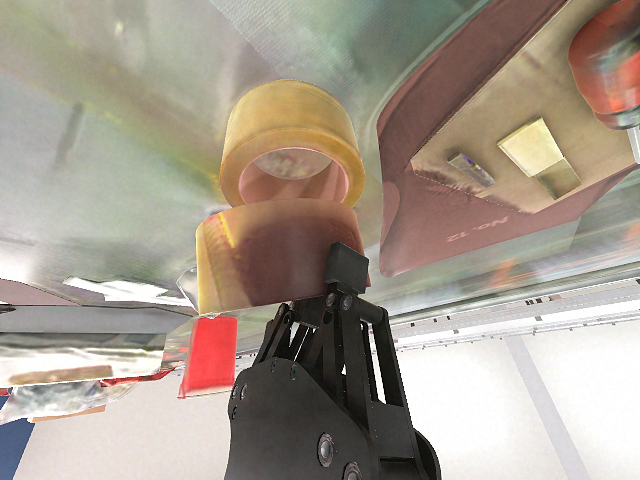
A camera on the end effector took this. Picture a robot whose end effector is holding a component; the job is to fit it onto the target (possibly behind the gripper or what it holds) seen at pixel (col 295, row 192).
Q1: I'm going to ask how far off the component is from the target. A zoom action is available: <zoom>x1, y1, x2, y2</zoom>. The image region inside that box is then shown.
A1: <zoom>60, 40, 410, 390</zoom>
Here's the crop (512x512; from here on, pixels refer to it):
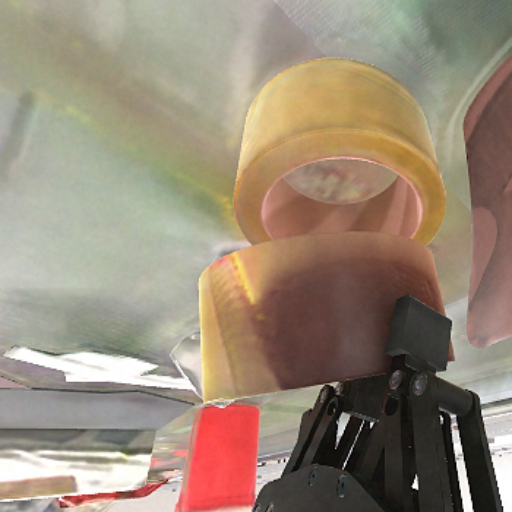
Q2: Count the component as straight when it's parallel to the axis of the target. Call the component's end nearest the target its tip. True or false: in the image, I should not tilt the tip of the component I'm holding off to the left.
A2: True
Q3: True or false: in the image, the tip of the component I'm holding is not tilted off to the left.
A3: False
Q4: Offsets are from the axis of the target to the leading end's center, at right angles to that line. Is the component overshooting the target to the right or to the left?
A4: left
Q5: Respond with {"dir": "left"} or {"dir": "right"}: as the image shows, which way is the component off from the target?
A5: {"dir": "left"}
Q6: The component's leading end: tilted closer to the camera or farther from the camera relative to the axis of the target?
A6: closer
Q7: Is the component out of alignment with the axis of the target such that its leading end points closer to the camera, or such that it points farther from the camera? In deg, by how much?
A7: closer, 15.1°
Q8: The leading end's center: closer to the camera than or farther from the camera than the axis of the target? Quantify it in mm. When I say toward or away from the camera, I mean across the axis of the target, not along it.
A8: closer, 4.6 mm
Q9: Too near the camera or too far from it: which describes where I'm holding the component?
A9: Too near the camera.
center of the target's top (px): [344, 223]
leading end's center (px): [323, 279]
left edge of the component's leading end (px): [207, 293]
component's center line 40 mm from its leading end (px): [335, 369]
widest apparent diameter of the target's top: 213 px
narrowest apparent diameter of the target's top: 148 px
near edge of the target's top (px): [344, 128]
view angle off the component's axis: 72.9°
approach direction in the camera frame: [-0.10, -0.87, 0.49]
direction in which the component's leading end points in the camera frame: [-0.16, -0.96, 0.23]
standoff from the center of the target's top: 37.0 mm
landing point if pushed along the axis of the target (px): [322, 217]
